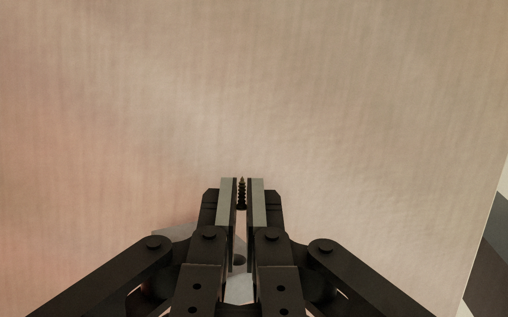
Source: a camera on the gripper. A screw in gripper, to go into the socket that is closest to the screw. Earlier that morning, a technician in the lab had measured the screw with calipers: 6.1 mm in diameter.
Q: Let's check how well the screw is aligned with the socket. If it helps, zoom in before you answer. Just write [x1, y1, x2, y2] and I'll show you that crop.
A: [160, 140, 290, 270]
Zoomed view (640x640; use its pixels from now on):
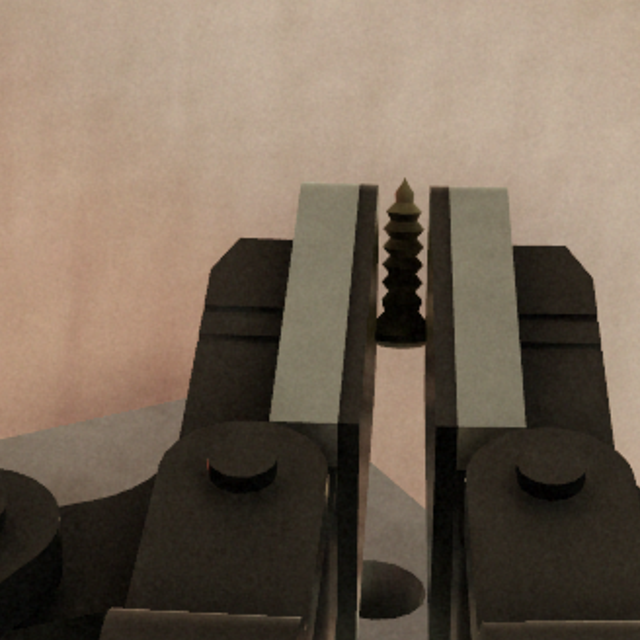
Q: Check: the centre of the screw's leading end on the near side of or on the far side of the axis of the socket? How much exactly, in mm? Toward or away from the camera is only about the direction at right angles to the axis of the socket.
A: Far side, 2.0 mm
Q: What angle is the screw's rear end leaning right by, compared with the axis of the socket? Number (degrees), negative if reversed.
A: -4
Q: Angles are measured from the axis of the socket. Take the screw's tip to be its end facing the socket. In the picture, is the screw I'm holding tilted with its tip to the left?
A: No
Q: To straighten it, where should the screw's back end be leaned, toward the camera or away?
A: It should be leaned toward the camera.
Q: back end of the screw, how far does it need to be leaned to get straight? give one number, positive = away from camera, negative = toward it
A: -15°
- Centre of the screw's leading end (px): [400, 344]
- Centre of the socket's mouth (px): [372, 589]
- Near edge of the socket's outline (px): [369, 619]
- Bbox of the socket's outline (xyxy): [318, 560, 426, 619]
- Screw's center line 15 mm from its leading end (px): [405, 177]
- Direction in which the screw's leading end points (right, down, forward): [-0.03, 0.99, 0.10]
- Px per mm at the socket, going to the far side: 6.0
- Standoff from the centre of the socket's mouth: 24.1 mm
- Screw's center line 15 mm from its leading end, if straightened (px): [416, 190]
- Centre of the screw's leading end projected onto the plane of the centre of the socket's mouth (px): [376, 577]
